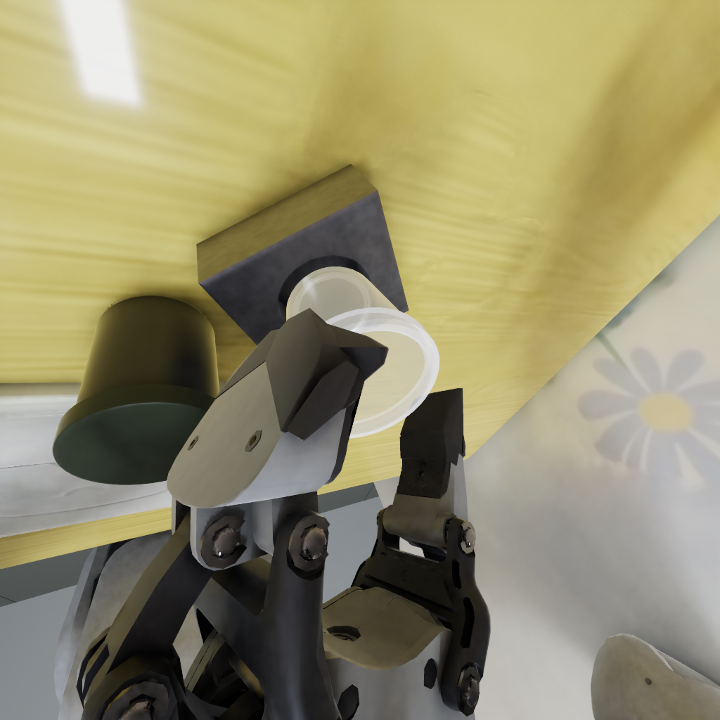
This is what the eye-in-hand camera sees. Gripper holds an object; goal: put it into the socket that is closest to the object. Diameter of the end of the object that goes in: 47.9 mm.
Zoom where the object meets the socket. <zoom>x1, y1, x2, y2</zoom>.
<zoom>250, 150, 510, 410</zoom>
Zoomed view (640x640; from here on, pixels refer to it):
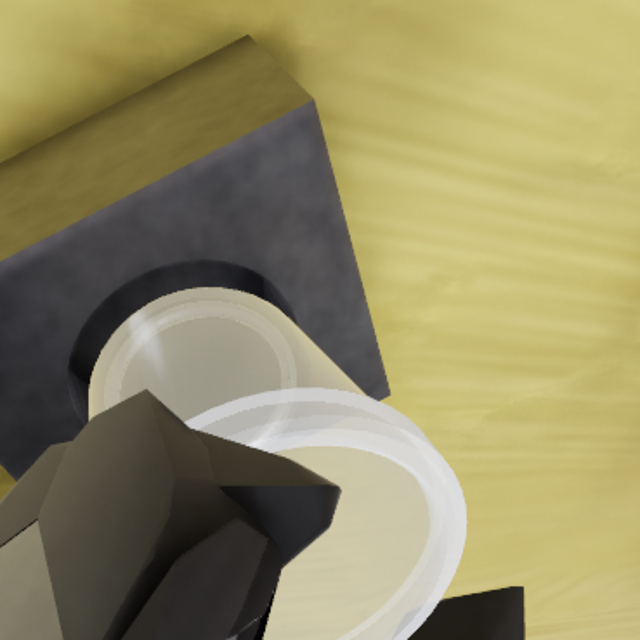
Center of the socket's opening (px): (188, 369)
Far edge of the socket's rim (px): (224, 445)
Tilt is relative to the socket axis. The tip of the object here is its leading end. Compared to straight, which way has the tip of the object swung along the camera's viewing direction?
Away from the camera
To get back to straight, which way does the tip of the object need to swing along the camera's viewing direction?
Toward the camera
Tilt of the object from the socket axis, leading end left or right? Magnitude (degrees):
1° right
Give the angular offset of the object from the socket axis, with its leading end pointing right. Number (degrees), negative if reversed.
1
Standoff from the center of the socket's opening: 7.5 mm
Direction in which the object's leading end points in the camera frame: [-0.29, -0.62, 0.73]
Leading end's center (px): (201, 388)
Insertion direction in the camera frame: [-0.34, -0.70, 0.62]
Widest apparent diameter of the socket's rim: 239 px
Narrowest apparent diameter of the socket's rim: 189 px
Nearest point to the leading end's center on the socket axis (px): (199, 391)
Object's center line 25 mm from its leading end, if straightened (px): (241, 472)
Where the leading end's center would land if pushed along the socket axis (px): (190, 366)
